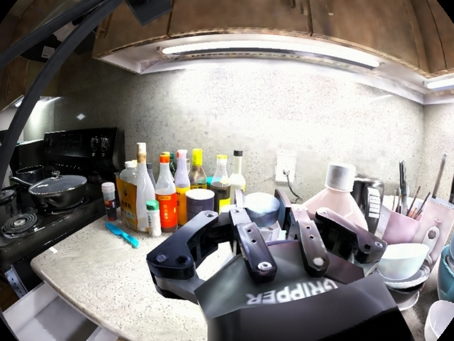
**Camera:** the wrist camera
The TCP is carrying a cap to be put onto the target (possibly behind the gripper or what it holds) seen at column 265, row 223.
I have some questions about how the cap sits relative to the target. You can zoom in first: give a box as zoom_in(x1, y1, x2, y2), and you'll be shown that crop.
zoom_in(200, 160, 300, 260)
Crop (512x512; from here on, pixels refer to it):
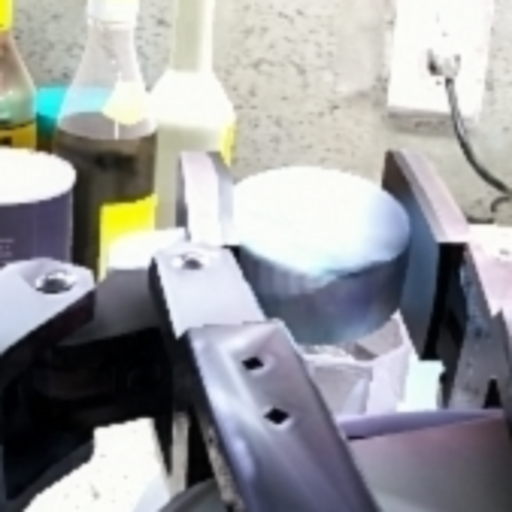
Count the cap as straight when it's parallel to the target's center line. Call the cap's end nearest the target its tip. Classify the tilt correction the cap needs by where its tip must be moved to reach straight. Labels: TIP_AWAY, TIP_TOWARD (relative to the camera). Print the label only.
TIP_TOWARD
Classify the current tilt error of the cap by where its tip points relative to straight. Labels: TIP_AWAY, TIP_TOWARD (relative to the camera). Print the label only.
TIP_AWAY
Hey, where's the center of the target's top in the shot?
(338, 327)
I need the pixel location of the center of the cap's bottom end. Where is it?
(306, 285)
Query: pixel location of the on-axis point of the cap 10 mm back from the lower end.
(313, 236)
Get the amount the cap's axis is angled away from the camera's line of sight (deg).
53°
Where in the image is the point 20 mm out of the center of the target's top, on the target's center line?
(353, 220)
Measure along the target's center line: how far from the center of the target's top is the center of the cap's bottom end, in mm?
7.4 mm
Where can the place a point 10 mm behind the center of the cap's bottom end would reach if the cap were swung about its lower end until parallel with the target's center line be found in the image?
(313, 231)
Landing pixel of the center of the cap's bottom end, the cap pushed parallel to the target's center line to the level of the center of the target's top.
(301, 323)
